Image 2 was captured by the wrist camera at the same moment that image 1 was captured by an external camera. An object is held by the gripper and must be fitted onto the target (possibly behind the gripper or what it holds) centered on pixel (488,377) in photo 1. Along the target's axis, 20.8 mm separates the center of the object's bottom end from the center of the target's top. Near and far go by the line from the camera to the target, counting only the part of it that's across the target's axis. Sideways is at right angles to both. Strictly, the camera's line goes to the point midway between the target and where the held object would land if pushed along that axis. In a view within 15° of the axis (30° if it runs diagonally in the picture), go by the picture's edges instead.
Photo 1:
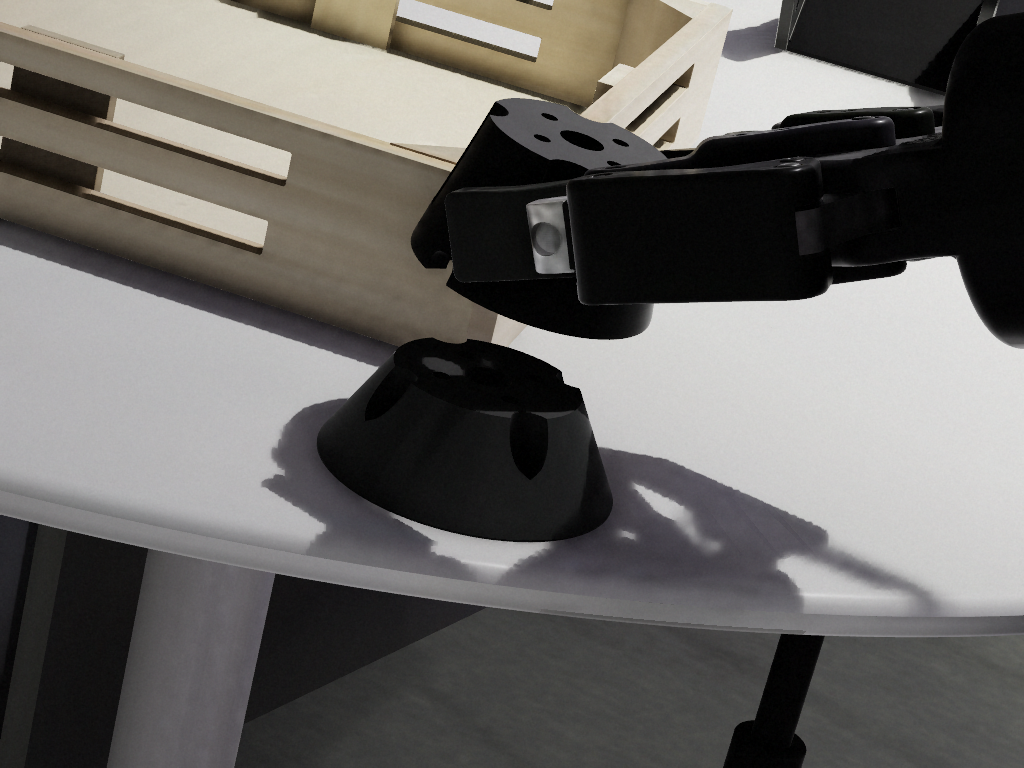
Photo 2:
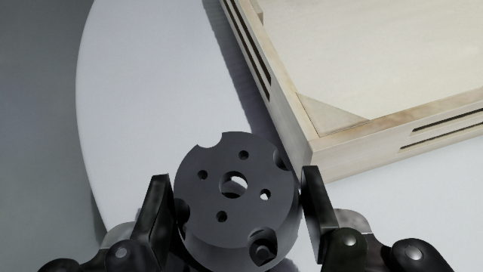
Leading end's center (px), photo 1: [531, 277]
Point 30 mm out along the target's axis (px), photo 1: [516, 262]
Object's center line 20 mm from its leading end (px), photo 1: [558, 205]
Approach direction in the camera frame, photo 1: [-0.23, 0.90, 0.36]
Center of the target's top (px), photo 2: [207, 231]
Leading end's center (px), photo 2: [239, 208]
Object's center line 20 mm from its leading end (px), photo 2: [236, 196]
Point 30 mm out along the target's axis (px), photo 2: [196, 212]
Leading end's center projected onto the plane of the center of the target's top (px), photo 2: [242, 221]
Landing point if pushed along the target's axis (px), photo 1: [512, 354]
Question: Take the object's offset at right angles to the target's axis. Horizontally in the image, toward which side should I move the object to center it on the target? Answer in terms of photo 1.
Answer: The left.
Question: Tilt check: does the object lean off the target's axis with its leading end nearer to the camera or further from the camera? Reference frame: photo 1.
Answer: Further
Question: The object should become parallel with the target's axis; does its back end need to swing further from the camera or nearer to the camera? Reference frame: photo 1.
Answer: Further
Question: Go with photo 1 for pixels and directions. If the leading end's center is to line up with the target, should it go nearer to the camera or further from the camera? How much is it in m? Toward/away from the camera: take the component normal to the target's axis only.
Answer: 0.019 m nearer
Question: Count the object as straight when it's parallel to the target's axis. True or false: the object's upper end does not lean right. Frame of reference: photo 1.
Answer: false
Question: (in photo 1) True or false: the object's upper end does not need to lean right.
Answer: true
